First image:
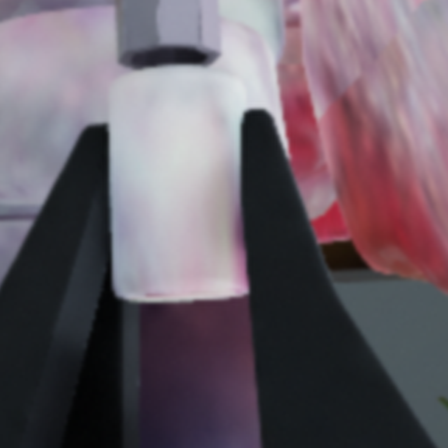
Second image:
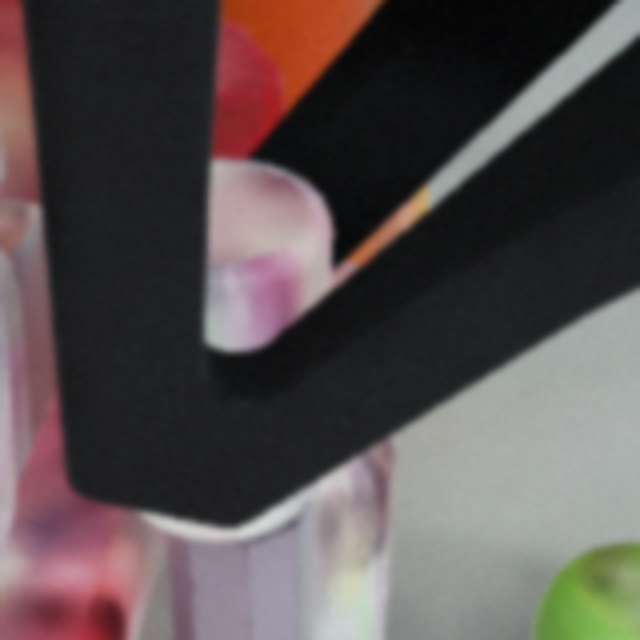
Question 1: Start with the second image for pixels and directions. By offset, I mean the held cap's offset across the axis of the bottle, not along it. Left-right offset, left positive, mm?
1.7 mm
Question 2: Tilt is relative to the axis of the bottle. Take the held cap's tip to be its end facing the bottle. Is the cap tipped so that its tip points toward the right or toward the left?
Its tip points toward the left.
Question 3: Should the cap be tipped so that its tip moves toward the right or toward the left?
Its tip should move toward the right.
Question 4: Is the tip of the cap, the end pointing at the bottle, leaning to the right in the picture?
No
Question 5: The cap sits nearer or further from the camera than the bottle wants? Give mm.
Nearer, 0.6 mm.
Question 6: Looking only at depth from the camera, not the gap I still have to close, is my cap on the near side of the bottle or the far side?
It's on the near side.
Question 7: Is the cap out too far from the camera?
No
